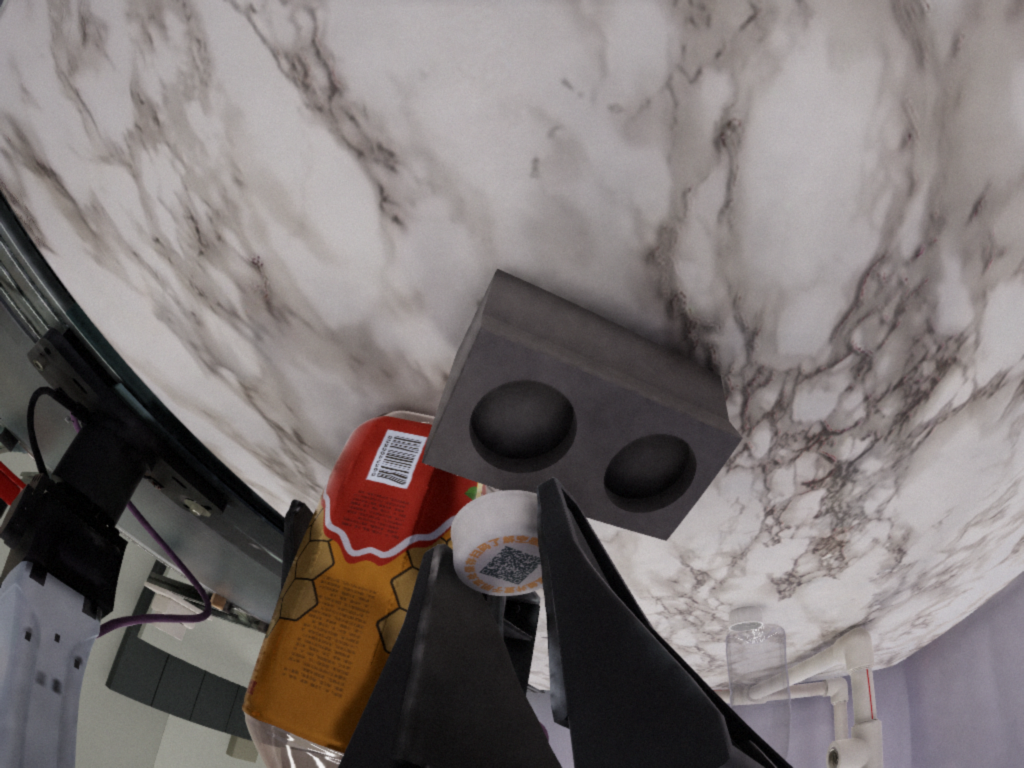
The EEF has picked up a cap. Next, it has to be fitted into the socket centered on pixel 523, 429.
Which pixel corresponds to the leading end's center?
(507, 530)
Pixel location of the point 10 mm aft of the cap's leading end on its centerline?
(511, 558)
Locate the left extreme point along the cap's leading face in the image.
(451, 535)
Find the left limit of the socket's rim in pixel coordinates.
(469, 432)
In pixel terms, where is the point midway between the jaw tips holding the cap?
(517, 549)
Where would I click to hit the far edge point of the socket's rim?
(525, 473)
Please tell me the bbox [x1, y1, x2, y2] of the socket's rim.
[469, 380, 576, 472]
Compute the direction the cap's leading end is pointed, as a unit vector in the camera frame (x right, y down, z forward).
[-0.10, -0.51, 0.85]
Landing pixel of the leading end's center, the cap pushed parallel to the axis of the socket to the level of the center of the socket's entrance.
(505, 479)
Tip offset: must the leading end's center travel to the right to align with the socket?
Yes
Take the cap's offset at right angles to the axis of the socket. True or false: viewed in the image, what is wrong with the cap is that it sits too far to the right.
False
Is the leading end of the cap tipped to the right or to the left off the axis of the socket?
Left
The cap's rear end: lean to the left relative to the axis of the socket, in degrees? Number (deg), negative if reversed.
-4
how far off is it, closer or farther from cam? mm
farther, 18 mm
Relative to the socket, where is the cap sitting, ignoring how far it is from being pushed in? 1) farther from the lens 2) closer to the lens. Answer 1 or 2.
1
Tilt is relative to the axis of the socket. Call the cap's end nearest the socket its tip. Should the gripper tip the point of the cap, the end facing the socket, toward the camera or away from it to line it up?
Away from it
